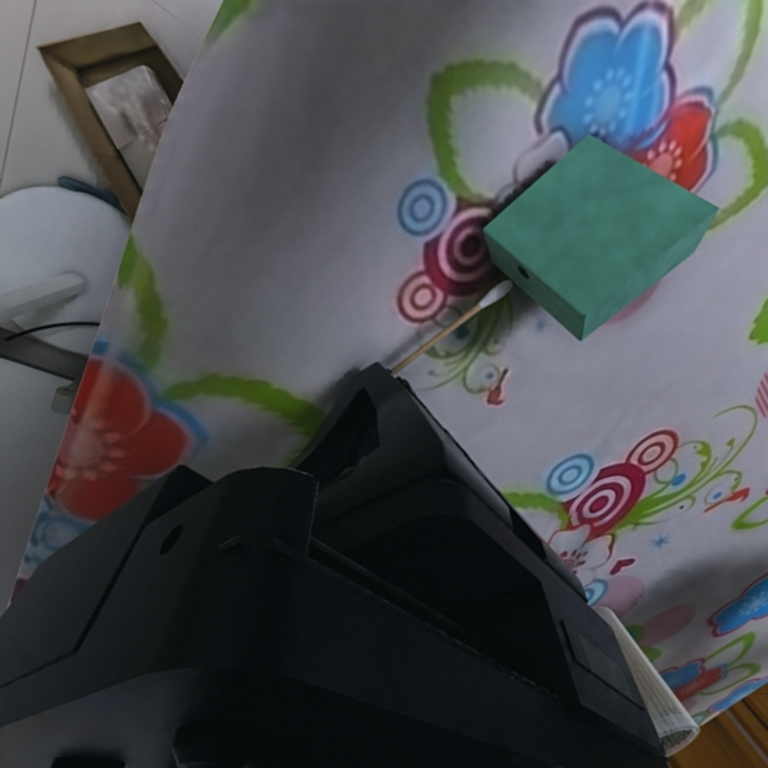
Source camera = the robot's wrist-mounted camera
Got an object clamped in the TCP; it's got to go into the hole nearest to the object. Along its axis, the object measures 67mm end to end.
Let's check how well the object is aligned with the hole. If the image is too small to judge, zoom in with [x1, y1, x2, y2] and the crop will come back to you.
[430, 230, 570, 370]
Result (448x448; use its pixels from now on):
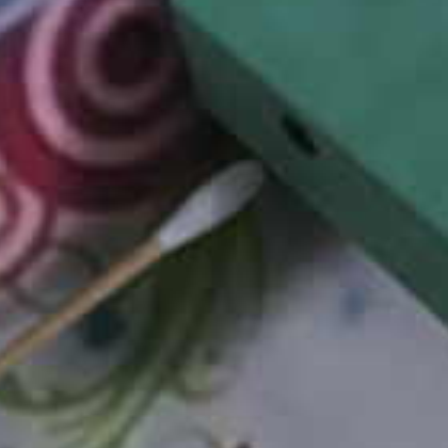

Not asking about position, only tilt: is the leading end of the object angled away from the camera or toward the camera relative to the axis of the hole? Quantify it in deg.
toward, 4.2°

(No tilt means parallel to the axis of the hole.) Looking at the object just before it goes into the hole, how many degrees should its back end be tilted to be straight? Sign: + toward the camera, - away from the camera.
+4.2°

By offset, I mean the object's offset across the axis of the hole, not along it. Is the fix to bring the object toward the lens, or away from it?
Toward the lens, 5.6 mm.

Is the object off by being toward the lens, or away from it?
Away from the lens, 5.6 mm.

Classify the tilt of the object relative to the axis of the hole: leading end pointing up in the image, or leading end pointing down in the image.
down

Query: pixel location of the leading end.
(262, 166)

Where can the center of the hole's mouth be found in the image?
(298, 135)

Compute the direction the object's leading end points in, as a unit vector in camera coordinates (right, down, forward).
[0.78, -0.58, -0.24]

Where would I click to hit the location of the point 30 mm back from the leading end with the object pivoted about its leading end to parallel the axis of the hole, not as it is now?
(27, 365)

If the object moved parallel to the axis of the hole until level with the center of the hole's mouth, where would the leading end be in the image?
(285, 146)

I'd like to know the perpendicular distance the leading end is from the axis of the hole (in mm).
5.6 mm
